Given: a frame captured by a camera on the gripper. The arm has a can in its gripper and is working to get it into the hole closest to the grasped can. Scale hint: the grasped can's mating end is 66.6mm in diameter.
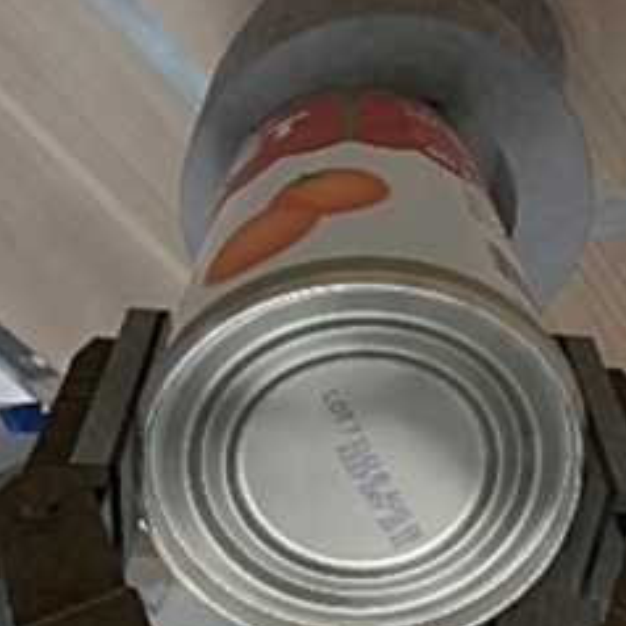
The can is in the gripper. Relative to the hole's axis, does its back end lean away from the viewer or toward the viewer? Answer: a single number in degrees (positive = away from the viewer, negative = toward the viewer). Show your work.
If it were straight, the can would be seen about 29° from end-on
It's seen about 23° from end-on
Its back end leans 29 - 23 = 6° toward the viewer, so its leading end points away from the viewer
Answer: -6
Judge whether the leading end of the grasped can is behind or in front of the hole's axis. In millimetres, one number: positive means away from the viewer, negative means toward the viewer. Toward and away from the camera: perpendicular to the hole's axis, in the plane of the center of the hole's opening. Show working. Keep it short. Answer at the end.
Leading end at (353, 211), hole at (389, 216)
Gap along the axis ≈ 5.0 mm
Pushed straight in, it lands at (353, 202)
Its miss has a component of 17.3 px toward the viewer
Scale that way ≈ 3.36 px/mm
Offset = 17.3 / 3.36 = 5.1 mm
Answer: -5.1
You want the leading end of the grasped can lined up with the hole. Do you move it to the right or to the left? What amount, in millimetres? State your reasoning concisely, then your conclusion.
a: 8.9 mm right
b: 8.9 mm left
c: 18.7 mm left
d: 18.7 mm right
Leading end at (353, 211), hole at (389, 216)
Gap along the axis ≈ 5.0 mm
Pushed straight in, it lands at (353, 202)
Its miss has a component of 34.2 px to the left
Scale that way ≈ 3.84 px/mm
Offset = 34.2 / 3.84 = 8.9 mm
Answer: a
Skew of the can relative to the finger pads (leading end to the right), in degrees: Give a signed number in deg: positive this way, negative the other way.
0
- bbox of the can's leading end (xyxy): [223, 84, 482, 327]
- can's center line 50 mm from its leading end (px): (357, 307)
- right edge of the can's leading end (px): (484, 199)
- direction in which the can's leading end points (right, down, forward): [-0.03, -0.33, 0.94]
